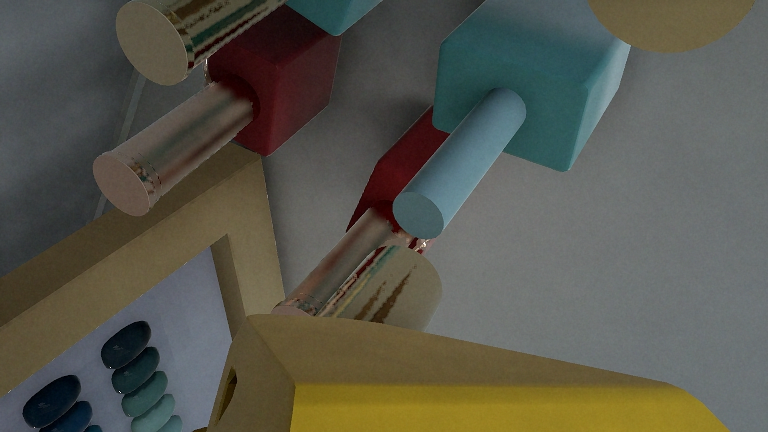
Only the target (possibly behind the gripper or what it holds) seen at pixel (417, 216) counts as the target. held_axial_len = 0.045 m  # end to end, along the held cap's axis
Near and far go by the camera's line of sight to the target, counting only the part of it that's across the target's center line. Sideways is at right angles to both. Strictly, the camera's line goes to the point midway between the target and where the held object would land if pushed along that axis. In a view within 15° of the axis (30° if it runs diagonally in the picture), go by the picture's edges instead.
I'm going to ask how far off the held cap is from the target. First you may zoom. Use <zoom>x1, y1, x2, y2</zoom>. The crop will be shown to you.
<zoom>330, 130, 600, 400</zoom>
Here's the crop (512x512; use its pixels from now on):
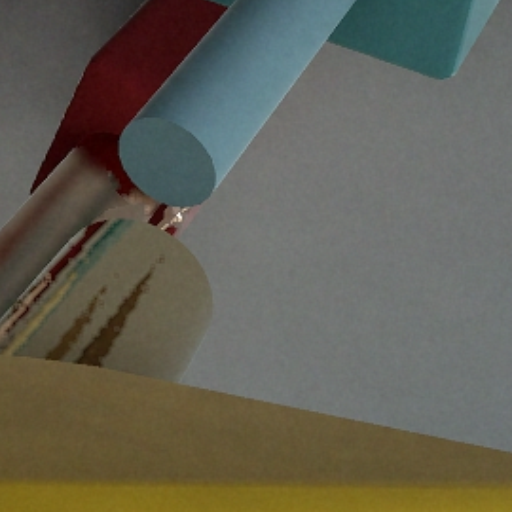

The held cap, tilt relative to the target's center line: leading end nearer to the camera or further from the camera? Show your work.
Leading end at (134, 292)
10 mm back along its center line: (84, 363)
If it were straight, that would be at (67, 381)
The difference has a component of 20.7 px nearer to the camera
At about 8.33 px/mm, that's 20.7 / 8.33 = 2.5 mm
Its rear end leans asin(2.5 / 10) = 14° that way, so its leading end points further from the camera
=> further

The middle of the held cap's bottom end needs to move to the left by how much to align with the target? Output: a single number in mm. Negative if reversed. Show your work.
Leading end at (134, 292), target at (166, 163)
Gap along the axis ≈ 16.4 mm
Pushed straight on, it lands at (225, 170)
Its miss has a component of 50.9 px to the right
Scale that way ≈ 11.88 px/mm
Offset = 50.9 / 11.88 = 4.3 mm
=> 4.3

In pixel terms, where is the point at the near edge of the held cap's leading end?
(177, 238)

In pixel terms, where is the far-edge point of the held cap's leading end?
(93, 343)

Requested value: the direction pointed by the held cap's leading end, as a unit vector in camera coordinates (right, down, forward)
[0.36, -0.41, 0.84]

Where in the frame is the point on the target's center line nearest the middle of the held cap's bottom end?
(71, 281)
